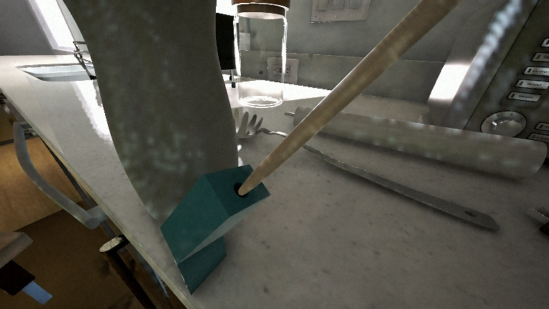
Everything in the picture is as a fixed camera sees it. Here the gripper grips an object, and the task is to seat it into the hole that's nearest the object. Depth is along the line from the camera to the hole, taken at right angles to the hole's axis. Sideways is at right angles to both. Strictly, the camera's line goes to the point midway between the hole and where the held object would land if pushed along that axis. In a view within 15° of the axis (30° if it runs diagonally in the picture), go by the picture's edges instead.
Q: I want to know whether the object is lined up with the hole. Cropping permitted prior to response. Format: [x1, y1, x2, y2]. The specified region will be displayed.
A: [160, 170, 280, 290]
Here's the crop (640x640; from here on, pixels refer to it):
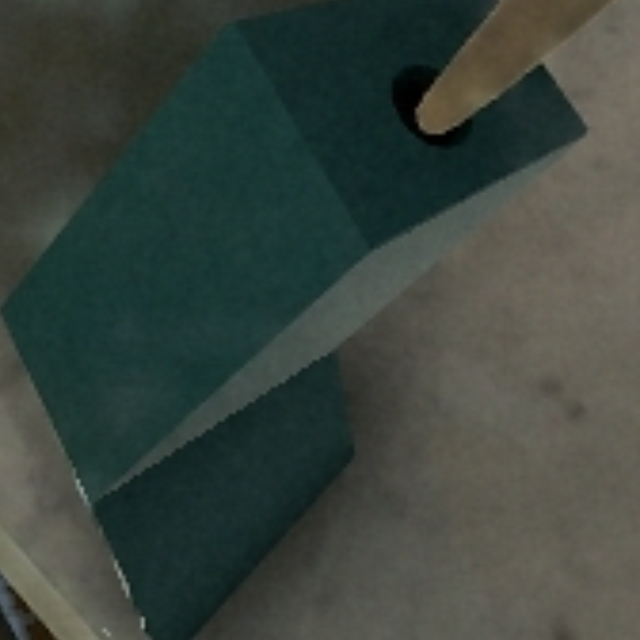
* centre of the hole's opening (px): (433, 105)
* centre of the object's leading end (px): (426, 123)
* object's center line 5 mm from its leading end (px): (468, 83)
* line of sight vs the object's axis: 49 deg
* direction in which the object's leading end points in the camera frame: [-0.65, 0.63, 0.43]
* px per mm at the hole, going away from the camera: 8.2
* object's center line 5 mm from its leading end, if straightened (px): (467, 84)
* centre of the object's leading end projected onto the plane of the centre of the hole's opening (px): (372, 176)
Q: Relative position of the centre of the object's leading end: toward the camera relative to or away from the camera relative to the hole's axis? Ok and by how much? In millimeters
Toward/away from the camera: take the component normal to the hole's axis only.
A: toward, 10.1 mm
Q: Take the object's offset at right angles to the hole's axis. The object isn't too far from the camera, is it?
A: No, it isn't.
